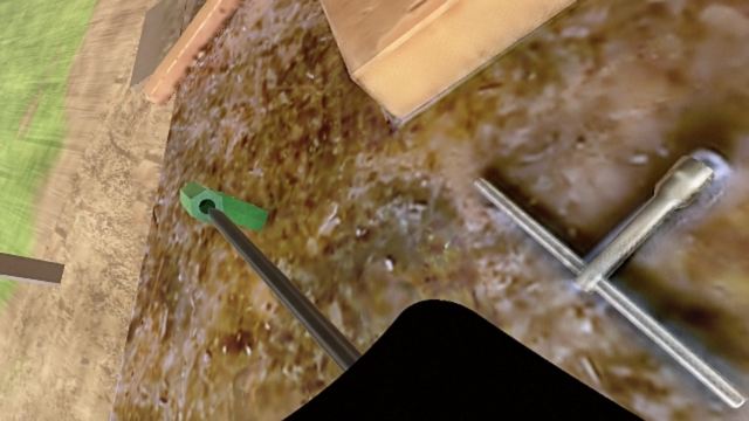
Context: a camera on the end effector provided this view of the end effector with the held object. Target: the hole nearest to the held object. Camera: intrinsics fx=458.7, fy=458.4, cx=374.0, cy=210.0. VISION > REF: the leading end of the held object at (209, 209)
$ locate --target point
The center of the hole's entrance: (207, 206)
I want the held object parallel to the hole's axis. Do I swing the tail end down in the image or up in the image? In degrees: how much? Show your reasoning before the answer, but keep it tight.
Leading end at (209, 209)
50 mm back along its center line: (256, 259)
If it were straight, that would be at (234, 230)
The difference has a component of 32.1 px down in the image
At about 3.16 px/mm, that's 32.1 / 3.16 = 10.2 mm
Its tail end leans asin(10.2 / 50) = 12° that way, so its leading end points up in the image
Answer: 12° up
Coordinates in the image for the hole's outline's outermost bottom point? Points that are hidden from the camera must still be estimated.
(207, 214)
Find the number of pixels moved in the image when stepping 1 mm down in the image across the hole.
2.4
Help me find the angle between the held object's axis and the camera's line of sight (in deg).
25
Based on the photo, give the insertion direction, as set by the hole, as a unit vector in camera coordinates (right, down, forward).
[-0.46, -0.13, 0.88]
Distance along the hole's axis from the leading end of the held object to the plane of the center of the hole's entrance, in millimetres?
Can't tell exactly when looking along the axis: probably 4 to 25 mm. A look from the side would settle it.
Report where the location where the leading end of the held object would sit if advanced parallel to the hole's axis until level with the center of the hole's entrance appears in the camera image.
(207, 206)
